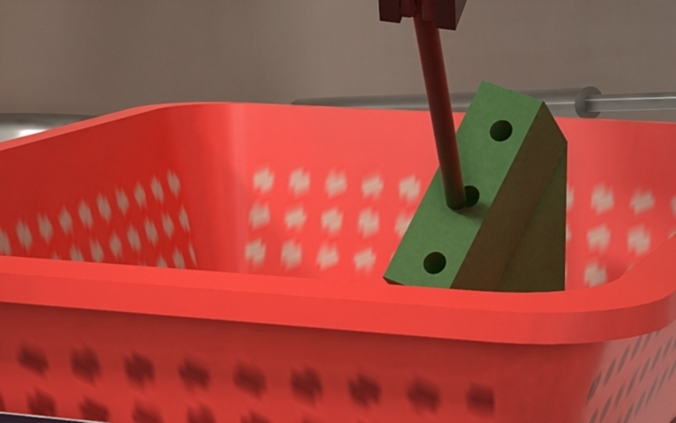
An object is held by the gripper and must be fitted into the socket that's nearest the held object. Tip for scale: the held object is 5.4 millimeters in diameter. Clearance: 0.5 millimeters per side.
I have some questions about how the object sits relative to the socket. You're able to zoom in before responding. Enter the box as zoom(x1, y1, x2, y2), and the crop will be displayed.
zoom(390, 140, 490, 240)
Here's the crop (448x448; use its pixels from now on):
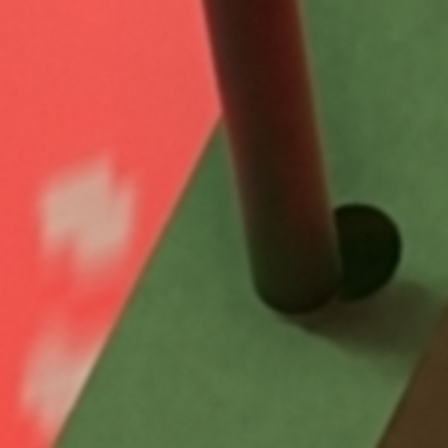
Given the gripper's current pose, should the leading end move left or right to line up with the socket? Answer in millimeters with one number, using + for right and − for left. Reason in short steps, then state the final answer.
Leading end at (297, 276), socket at (350, 252)
Gap along the axis ≈ 0.7 mm
Pushed straight in, it lands at (300, 280)
Its miss has a component of 51.4 px left
Scale that way ≈ 16.38 px/mm
Offset = 51.4 / 16.38 = 3.1 mm
Final answer: 3.1
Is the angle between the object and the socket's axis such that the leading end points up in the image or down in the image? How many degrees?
Down, 1°
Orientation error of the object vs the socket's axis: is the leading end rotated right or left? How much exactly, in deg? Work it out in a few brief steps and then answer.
Leading end at (297, 276)
30 mm back along its center line: (259, 56)
If it were straight, that would be at (151, 77)
The difference has a component of 106.3 px right
At about 17.11 px/mm, that's 106.3 / 17.11 = 6.2 mm
Its rear end leans asin(6.2 / 30) = 12° that way, so its leading end points left
Final answer: Left, 12°
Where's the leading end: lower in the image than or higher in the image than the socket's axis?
Lower
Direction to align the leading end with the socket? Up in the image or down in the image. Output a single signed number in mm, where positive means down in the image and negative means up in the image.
-1.3
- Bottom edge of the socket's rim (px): (351, 301)
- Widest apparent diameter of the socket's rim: 107 px
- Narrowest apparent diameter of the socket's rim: 94 px
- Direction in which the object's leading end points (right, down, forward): [0.12, 0.41, 0.90]
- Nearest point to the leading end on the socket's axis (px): (347, 248)
